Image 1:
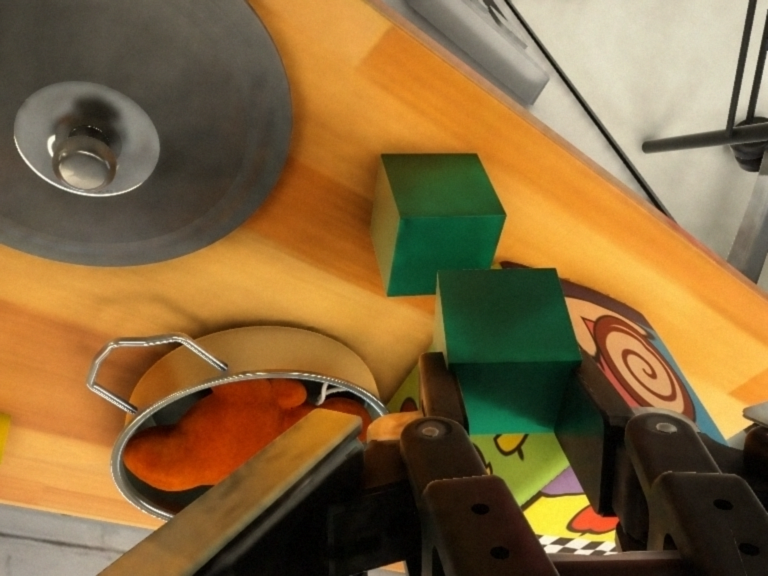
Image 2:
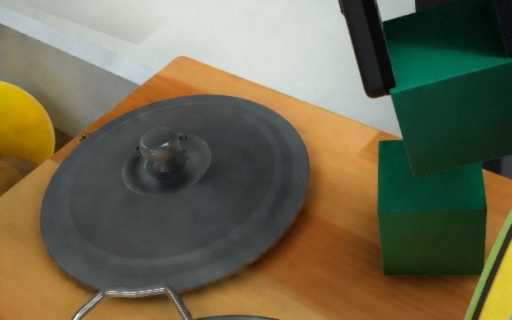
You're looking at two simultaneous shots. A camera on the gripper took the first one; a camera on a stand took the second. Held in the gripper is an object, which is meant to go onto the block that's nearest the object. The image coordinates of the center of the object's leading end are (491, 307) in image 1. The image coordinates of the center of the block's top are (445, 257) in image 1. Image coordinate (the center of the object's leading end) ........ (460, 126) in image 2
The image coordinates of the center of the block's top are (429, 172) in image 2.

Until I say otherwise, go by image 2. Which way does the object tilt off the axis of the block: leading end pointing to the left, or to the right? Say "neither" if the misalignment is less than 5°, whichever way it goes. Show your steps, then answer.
Leading end at (460, 126)
20 mm back along its center line: (448, 69)
If it were straight, that would be at (461, 66)
The difference has a component of 12.8 px to the left
At about 4.18 px/mm, that's 12.8 / 4.18 = 3.1 mm
Its back end leans asin(3.1 / 20) = 9° that way, so its leading end points to the right
Final answer: Right
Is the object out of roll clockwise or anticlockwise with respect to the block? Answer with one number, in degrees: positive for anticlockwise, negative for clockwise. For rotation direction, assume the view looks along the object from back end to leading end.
7
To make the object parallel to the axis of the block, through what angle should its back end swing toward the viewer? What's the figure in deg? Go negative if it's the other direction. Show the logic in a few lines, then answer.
Leading end at (460, 126)
20 mm back along its center line: (448, 69)
If it were straight, that would be at (461, 66)
The difference has a component of 1.7 px toward the viewer
At about 2.49 px/mm, that's 1.7 / 2.49 = 0.7 mm
Its back end leans asin(0.7 / 20) = 2° that way, so its leading end points away from the viewer
Final answer: -2
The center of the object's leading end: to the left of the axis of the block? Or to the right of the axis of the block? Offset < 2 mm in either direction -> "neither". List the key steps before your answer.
Leading end at (460, 126), block at (429, 172)
Gap along the axis ≈ 18.3 mm
Pushed straight on, it lands at (459, 175)
Its miss has a component of 29.9 px to the right
Scale that way ≈ 3.63 px/mm
Offset = 29.9 / 3.63 = 8.2 mm
Final answer: Right
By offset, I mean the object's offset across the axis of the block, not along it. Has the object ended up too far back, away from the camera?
No
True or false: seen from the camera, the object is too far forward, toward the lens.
True
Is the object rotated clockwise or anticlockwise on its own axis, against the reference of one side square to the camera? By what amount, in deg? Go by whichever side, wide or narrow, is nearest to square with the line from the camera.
Anticlockwise, 3°
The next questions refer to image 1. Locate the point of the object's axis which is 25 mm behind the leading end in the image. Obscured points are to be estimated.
(505, 386)
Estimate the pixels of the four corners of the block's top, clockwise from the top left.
(400, 217), (508, 214), (484, 293), (386, 298)
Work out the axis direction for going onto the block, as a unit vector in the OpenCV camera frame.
[-0.18, -0.70, 0.69]
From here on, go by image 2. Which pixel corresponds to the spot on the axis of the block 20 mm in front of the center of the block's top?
(428, 119)
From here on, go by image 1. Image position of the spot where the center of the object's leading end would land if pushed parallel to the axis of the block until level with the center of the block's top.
(472, 260)
